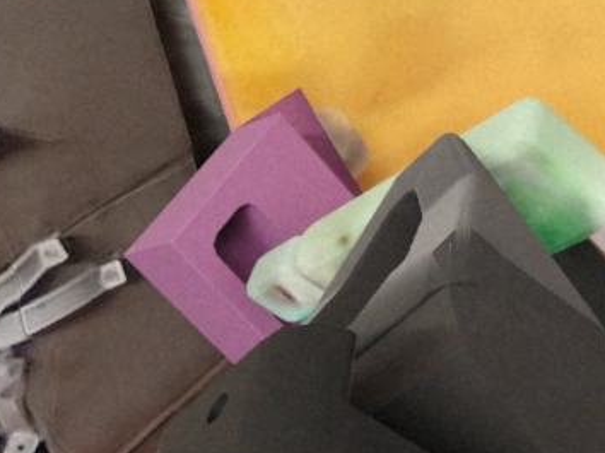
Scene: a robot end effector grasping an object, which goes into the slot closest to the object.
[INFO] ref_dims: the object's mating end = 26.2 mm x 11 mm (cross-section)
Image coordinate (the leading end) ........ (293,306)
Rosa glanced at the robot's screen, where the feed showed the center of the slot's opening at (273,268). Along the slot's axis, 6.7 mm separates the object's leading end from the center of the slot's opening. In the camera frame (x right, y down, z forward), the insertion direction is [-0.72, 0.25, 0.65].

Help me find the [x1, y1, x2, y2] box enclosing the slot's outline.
[206, 195, 333, 341]

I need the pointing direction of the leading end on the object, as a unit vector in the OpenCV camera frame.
[-0.69, 0.44, 0.58]

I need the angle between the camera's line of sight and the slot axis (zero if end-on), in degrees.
35°

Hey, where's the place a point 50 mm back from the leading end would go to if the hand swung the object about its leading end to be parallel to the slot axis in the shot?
(454,279)

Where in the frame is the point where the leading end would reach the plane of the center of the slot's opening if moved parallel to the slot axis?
(275,309)

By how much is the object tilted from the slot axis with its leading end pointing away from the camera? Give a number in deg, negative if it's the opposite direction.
-2

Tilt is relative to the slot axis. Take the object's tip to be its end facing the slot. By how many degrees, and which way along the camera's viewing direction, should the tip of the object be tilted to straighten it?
2° away from the camera

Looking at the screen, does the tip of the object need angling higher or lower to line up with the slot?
Higher

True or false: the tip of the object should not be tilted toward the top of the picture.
False

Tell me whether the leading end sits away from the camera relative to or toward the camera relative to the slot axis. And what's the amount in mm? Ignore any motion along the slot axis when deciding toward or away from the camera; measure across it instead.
Toward, 0.8 mm

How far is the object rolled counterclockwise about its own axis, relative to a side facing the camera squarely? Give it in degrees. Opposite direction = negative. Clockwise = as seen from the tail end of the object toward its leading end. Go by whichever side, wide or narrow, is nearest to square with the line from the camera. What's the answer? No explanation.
35

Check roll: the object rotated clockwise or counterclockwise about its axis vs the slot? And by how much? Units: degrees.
Counterclockwise, 9°

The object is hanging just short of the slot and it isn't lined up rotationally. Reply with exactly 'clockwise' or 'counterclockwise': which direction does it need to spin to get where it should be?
clockwise

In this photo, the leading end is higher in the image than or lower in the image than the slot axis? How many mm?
Lower, 8.8 mm

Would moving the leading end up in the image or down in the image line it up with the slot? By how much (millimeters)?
Up, 8.8 mm
